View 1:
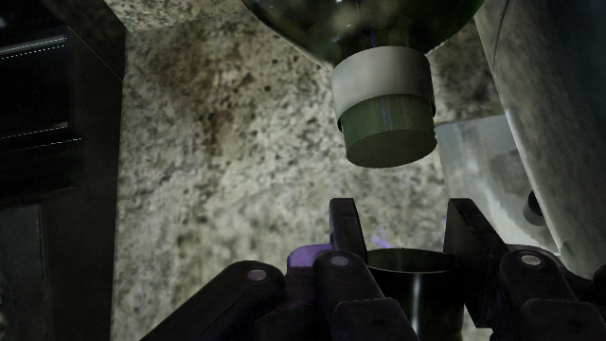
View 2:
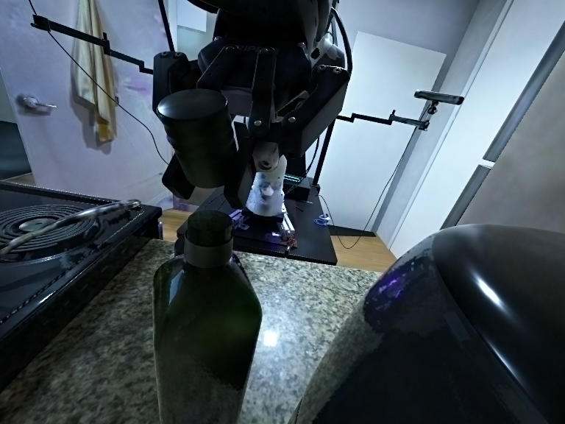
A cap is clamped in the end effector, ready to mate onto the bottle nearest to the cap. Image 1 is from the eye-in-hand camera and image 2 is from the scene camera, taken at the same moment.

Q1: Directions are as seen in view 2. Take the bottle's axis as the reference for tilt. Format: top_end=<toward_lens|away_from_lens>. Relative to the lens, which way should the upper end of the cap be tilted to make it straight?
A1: top_end=away_from_lens
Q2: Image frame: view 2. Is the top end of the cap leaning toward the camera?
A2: Yes
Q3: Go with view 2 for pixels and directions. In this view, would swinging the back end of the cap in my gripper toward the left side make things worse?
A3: Yes
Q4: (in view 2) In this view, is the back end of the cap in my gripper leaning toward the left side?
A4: Yes
